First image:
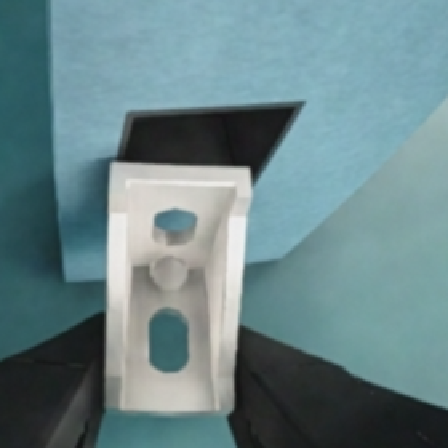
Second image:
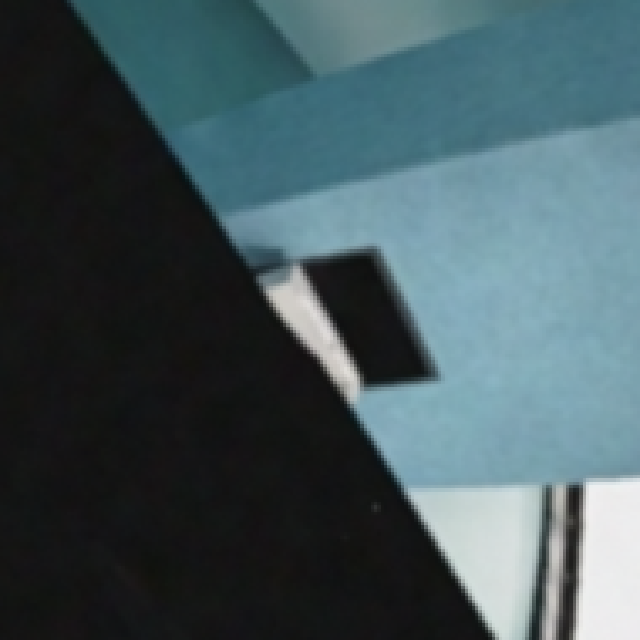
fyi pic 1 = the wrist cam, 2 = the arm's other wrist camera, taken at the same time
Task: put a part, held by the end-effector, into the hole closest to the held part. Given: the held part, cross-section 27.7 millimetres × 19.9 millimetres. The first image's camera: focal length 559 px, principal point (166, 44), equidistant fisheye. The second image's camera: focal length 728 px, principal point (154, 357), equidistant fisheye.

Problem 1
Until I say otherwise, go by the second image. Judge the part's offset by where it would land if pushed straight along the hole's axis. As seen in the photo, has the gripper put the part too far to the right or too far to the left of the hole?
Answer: It has put it too far to the left.
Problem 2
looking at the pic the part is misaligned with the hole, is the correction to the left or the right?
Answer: to the right
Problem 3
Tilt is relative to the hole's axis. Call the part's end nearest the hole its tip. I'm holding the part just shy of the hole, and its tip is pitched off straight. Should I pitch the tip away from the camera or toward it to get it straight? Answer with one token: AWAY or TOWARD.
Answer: TOWARD
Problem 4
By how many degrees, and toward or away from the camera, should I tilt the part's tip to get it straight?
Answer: 15 degrees, toward the camera.
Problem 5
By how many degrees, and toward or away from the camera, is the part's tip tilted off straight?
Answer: 15 degrees, away from the camera.
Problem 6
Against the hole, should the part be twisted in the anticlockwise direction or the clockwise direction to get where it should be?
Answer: clockwise
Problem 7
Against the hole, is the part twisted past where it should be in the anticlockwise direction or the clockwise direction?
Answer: anticlockwise
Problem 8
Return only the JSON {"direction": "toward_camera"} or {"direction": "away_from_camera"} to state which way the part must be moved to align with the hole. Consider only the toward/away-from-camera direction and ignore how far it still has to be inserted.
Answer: {"direction": "toward_camera"}
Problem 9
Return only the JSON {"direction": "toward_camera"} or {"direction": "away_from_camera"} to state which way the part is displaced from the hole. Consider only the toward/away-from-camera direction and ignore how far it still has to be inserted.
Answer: {"direction": "away_from_camera"}
